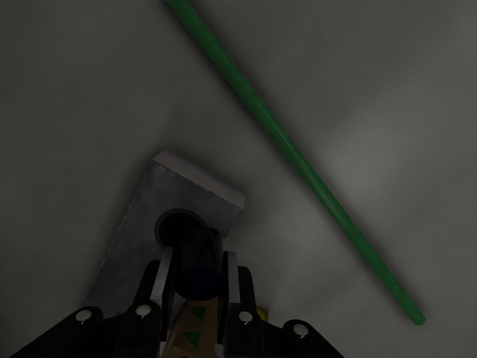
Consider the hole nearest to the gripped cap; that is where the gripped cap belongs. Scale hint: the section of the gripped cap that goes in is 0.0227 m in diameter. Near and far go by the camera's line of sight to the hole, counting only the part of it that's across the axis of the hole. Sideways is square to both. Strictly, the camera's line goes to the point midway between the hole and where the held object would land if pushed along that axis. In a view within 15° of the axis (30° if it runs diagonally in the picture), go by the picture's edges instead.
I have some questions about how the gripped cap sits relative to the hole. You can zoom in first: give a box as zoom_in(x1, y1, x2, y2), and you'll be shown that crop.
zoom_in(140, 188, 310, 358)
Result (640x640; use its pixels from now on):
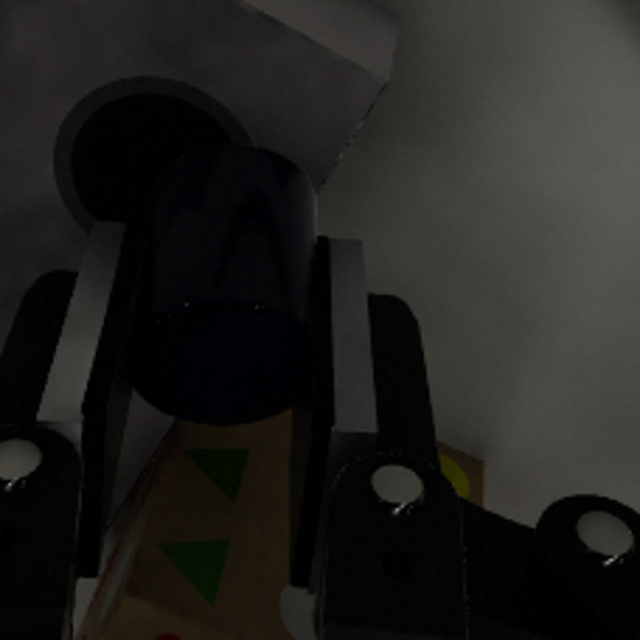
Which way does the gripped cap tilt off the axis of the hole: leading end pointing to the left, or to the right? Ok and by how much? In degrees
left, 14°
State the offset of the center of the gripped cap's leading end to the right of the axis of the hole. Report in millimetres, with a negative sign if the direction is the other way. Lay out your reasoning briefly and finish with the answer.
Leading end at (233, 203), hole at (156, 173)
Gap along the axis ≈ 6.7 mm
Pushed straight in, it lands at (242, 179)
Its miss has a component of 81.5 px to the right
Scale that way ≈ 7.11 px/mm
Offset = 81.5 / 7.11 = 11.5 mm
So: 11.5
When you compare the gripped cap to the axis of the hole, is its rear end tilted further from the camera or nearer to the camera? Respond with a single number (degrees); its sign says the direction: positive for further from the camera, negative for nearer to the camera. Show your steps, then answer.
Leading end at (233, 203)
20 mm back along its center line: (226, 324)
If it were straight, that would be at (200, 289)
The difference has a component of 26.3 px further from the camera
At about 7.05 px/mm, that's 26.3 / 7.05 = 3.7 mm
Its rear end leans asin(3.7 / 20) = 11° that way, so its leading end points nearer to the camera
So: 11
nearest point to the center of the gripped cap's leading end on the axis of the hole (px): (143, 196)
